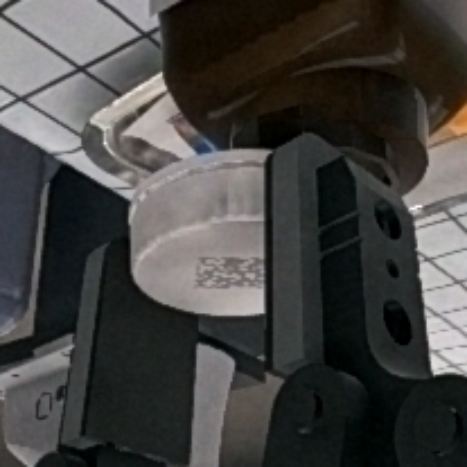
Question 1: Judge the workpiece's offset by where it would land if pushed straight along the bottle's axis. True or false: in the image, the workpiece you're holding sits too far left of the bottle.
True
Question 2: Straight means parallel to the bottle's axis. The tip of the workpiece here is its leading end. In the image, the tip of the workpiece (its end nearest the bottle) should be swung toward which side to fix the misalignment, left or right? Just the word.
right
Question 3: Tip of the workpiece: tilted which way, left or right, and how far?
2° to the left
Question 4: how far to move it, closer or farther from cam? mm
farther, 12.3 mm
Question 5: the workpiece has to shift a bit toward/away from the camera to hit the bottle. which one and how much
away, 12.3 mm
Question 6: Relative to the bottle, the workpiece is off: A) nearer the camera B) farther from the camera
A
